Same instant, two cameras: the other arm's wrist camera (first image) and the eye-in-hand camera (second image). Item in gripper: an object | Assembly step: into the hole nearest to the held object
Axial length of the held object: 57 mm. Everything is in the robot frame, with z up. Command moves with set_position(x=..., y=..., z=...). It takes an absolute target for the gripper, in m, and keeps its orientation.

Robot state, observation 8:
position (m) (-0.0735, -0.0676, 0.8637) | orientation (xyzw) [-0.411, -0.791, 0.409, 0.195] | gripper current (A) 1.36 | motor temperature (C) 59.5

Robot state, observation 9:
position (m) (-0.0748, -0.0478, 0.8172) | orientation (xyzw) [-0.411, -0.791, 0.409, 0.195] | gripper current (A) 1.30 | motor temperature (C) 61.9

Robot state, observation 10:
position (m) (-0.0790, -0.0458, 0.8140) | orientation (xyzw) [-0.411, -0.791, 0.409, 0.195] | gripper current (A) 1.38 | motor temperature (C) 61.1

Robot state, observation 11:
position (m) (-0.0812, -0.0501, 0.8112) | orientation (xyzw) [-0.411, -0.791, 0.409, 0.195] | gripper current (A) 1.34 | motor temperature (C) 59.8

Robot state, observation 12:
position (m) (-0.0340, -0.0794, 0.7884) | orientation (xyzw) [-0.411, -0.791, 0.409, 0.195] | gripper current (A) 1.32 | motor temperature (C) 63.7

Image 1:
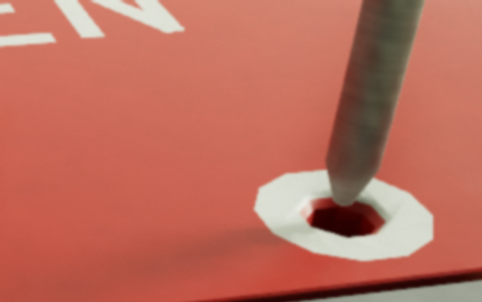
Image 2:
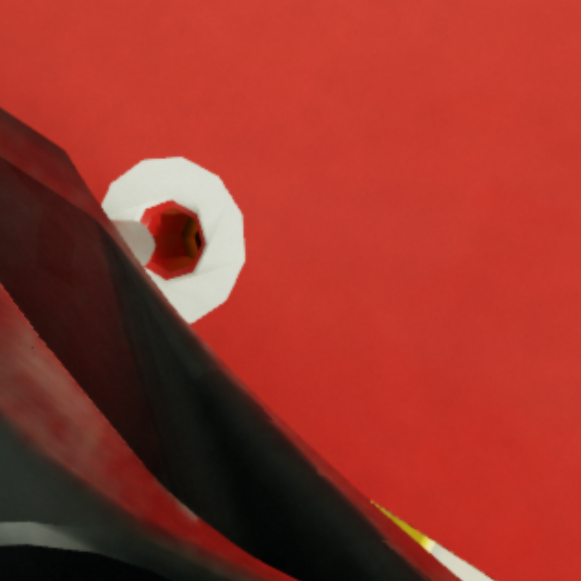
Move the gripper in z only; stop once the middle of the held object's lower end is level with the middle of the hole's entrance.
set_position(x=-0.0340, y=-0.0794, z=0.7863)
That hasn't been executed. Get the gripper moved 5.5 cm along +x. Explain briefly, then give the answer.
Now at (-0.0340, -0.0794, 0.7884)
Move by (0.0550, 0.0000, 0.0000)
x: -0.0340 + 0.0550 = 0.0210
y: -0.0794 + 0.0000 = -0.0794
z: 0.7884 + 0.0000 = 0.7884
So: set_position(x=0.0210, y=-0.0794, z=0.7884)
